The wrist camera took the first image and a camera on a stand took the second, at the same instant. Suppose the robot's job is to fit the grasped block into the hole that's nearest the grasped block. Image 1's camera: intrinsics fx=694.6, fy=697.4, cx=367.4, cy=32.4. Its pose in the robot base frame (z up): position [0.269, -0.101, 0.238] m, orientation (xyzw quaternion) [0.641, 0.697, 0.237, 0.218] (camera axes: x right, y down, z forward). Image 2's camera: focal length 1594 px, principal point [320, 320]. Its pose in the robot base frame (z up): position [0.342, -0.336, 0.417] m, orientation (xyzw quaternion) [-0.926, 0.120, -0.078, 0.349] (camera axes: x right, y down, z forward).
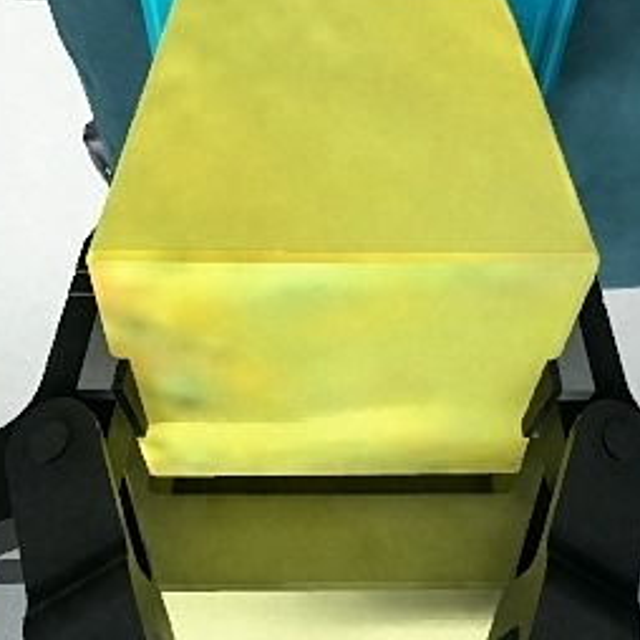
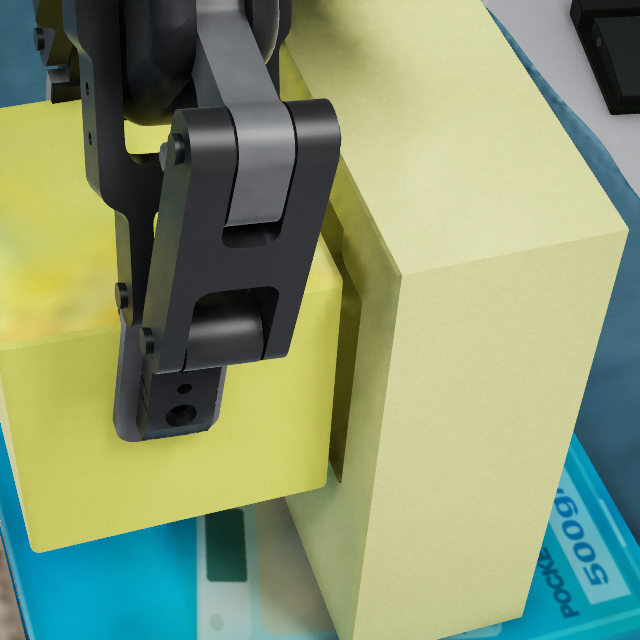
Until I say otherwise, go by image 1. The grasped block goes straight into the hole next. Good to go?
Yes. It's lined up and straight, so slide it straight in.
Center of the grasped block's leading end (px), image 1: [337, 313]
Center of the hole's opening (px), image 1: [338, 321]
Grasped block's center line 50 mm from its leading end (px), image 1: [344, 166]
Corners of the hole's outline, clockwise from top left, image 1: [207, 197], [471, 201], [519, 494], [145, 494]
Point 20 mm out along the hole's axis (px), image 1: [339, 272]
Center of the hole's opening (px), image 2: [300, 272]
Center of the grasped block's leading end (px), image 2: [289, 276]
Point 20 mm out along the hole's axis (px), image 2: [216, 289]
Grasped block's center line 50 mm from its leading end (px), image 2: [76, 321]
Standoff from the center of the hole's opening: 2.6 mm
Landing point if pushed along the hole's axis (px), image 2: [300, 274]
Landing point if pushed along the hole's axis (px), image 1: [337, 319]
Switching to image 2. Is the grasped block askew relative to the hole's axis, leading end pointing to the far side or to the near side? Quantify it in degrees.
Near side, 1.3 deg
